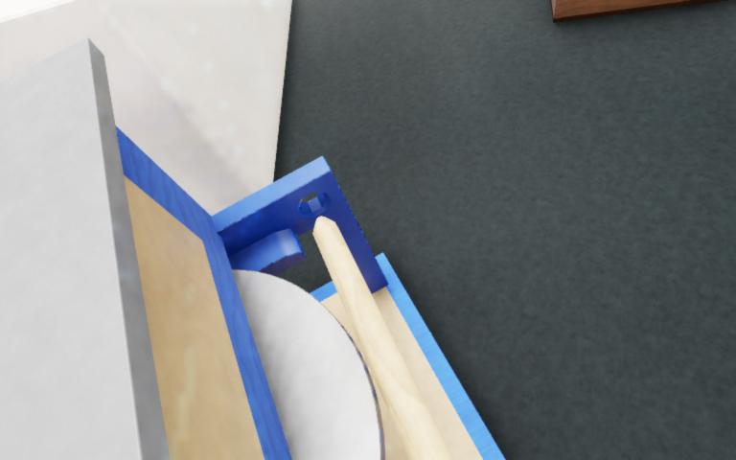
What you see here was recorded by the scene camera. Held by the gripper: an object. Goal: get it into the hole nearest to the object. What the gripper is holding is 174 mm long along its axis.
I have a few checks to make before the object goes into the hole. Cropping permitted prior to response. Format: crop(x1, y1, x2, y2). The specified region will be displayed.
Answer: crop(220, 160, 370, 310)
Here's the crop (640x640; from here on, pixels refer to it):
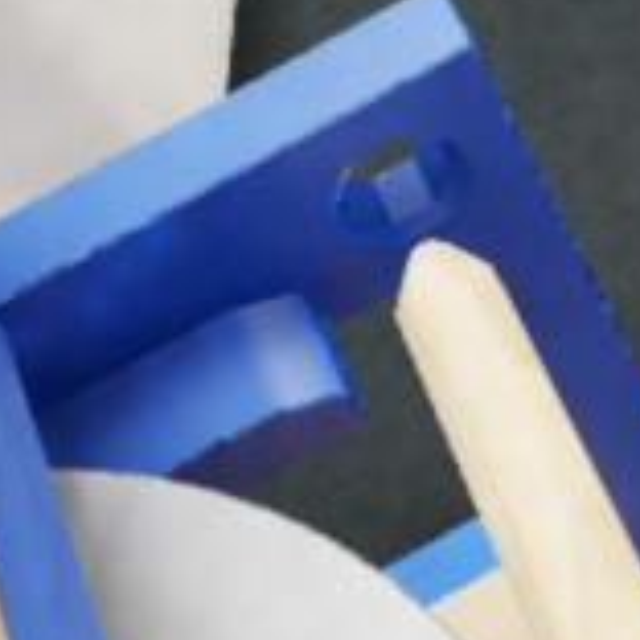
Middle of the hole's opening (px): (401, 192)
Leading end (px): (429, 256)
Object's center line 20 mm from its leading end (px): (508, 427)
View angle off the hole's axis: 51 degrees
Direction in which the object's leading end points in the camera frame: [-0.35, -0.61, 0.71]
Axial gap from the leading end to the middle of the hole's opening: 8.3 mm
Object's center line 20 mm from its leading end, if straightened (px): (531, 456)
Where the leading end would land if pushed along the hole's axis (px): (391, 182)
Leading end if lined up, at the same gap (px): (439, 266)
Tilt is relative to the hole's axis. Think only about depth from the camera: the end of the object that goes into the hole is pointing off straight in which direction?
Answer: Away from the camera
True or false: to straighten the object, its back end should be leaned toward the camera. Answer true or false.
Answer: false
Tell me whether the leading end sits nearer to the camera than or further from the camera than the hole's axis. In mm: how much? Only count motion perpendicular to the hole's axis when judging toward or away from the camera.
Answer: 1.6 mm nearer
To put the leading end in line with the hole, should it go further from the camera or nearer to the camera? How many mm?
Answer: 1.6 mm further
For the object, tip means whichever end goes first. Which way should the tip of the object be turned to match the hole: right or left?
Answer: Left
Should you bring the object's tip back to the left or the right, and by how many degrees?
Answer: The left, 2°
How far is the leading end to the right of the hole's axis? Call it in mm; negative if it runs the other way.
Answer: -0.3
